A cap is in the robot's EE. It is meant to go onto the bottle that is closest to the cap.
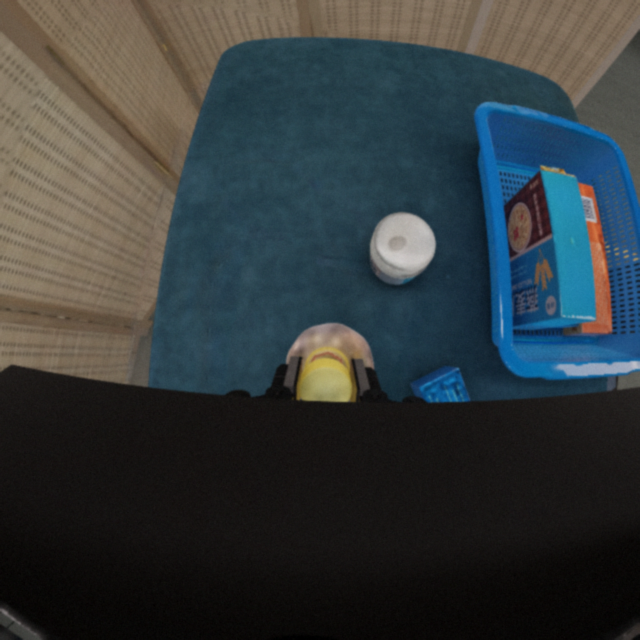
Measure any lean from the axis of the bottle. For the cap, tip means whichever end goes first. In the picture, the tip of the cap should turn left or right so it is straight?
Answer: right

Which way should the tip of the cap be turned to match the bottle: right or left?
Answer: Right

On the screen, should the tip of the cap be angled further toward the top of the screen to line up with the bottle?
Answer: No

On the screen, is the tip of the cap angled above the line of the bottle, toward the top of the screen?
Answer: Yes

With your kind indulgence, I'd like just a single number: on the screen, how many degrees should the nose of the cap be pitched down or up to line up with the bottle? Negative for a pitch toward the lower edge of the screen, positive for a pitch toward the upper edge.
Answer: -21°

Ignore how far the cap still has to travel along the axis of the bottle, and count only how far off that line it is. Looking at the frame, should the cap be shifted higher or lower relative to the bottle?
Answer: Higher

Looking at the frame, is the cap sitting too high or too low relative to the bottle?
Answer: Too low
